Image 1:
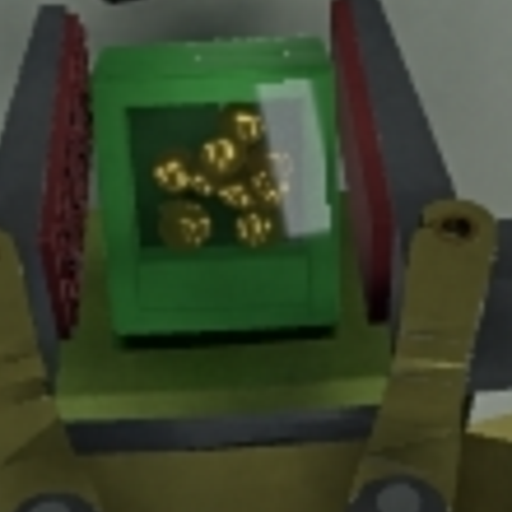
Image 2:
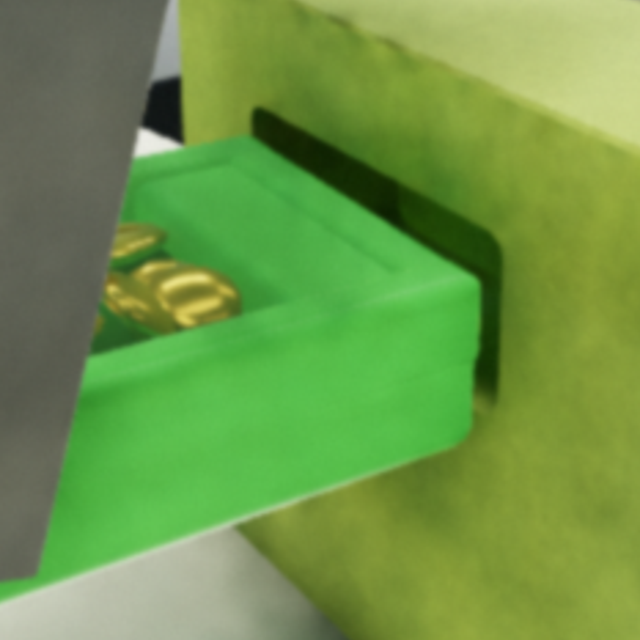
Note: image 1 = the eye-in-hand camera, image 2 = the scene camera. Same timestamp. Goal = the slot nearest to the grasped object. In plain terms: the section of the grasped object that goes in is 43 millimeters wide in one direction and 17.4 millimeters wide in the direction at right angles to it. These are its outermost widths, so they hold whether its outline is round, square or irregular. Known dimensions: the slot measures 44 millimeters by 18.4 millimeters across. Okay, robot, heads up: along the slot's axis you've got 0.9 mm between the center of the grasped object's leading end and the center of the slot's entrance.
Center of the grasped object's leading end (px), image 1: [225, 309]
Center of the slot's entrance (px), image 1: [227, 318]
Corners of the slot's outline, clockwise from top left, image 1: [116, 299], [336, 285], [345, 337], [111, 352]
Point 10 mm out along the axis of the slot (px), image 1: [224, 276]
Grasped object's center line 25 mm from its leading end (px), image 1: [219, 198]
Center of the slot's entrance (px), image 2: [363, 249]
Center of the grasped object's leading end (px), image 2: [357, 273]
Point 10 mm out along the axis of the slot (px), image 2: [275, 273]
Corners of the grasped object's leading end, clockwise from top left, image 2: [252, 129], [489, 276], [482, 444], [254, 270]
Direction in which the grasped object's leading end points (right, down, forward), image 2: [0.82, -0.18, 0.54]
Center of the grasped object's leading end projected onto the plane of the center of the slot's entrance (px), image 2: [364, 271]
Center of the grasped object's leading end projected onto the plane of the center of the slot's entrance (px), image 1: [225, 312]

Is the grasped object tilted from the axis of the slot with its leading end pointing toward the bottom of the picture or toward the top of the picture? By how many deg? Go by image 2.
1° down

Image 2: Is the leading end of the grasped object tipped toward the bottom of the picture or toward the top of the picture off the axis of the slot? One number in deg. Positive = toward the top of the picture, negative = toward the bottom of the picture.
-1

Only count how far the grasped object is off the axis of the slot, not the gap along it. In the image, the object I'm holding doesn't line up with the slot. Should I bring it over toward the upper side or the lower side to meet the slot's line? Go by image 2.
upper

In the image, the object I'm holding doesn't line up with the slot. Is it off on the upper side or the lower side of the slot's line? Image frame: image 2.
lower

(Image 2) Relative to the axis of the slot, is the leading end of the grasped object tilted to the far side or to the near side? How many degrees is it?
1° to the near side

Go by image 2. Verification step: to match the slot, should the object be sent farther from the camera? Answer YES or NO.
NO

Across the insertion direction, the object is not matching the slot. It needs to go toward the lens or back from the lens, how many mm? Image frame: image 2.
Toward the lens, 0.9 mm.
